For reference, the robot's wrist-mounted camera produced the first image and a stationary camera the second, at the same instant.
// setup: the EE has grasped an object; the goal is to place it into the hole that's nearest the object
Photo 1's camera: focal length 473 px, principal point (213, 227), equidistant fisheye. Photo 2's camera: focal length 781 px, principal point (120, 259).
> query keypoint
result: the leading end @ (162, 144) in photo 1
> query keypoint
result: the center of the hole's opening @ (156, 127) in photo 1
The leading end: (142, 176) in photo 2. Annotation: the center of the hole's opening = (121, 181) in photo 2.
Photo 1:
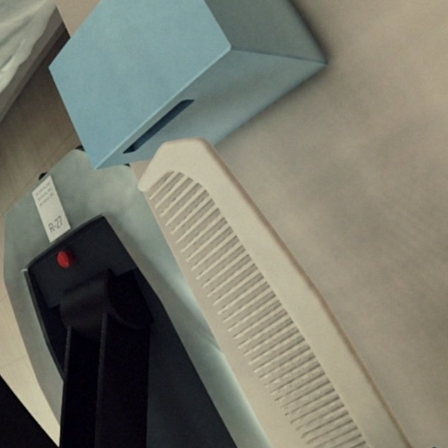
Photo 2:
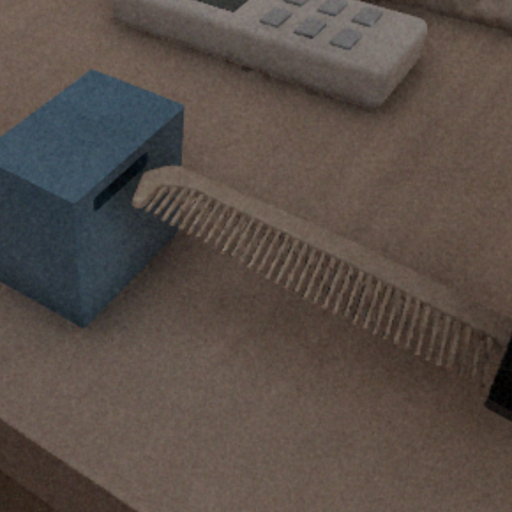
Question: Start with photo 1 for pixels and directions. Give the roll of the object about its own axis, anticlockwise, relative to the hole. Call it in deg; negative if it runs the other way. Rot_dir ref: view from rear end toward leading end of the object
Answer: -9
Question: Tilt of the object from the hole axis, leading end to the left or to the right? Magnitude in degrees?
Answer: left, 5 deg
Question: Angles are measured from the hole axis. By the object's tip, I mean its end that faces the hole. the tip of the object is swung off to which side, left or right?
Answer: left
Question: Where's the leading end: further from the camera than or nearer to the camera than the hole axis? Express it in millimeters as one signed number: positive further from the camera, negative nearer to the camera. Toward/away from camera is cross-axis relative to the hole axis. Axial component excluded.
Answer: -3.7
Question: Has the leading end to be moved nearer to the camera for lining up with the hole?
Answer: no
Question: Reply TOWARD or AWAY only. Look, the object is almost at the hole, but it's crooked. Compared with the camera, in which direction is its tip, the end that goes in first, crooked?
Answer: TOWARD
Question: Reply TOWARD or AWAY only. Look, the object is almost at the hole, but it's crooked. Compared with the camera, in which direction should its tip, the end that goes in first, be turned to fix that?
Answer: AWAY
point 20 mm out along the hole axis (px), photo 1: (191, 197)
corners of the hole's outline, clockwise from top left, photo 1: (120, 154), (182, 99), (196, 99), (134, 151)
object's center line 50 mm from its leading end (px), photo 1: (272, 320)
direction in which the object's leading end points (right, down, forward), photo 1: [-0.53, -0.85, 0.01]
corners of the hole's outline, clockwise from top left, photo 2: (93, 199), (147, 150), (147, 164), (94, 213)
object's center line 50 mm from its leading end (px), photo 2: (305, 259)
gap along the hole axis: 5.8 mm
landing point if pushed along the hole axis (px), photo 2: (125, 168)
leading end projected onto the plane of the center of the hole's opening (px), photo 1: (152, 124)
